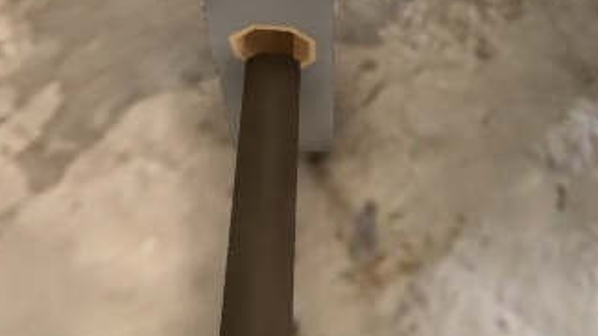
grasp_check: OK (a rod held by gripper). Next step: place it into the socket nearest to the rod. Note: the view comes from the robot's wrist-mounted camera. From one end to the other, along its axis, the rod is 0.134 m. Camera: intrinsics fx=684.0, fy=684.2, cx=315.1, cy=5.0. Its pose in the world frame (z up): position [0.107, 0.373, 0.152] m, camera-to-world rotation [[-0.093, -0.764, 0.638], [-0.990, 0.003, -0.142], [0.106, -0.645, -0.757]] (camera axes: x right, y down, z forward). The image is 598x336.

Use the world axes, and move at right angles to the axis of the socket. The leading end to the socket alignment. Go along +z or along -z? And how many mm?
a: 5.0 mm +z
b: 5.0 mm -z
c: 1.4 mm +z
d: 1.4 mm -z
a
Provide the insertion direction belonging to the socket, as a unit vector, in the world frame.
[0.99, -0.11, 0.00]
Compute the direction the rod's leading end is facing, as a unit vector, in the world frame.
[0.99, -0.11, 0.04]
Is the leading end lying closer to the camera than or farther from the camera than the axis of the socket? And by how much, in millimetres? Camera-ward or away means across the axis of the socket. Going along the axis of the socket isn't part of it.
5.0 mm farther
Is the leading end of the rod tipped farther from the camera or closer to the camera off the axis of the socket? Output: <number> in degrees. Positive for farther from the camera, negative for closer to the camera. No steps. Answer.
-2.2
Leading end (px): (273, 65)
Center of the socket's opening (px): (273, 49)
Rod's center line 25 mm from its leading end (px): (266, 180)
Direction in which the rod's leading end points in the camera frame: [0.02, -0.78, 0.62]
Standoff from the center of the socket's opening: 0.4 mm
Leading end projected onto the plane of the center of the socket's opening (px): (273, 63)
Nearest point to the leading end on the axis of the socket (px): (272, 51)
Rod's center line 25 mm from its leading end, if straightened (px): (265, 178)
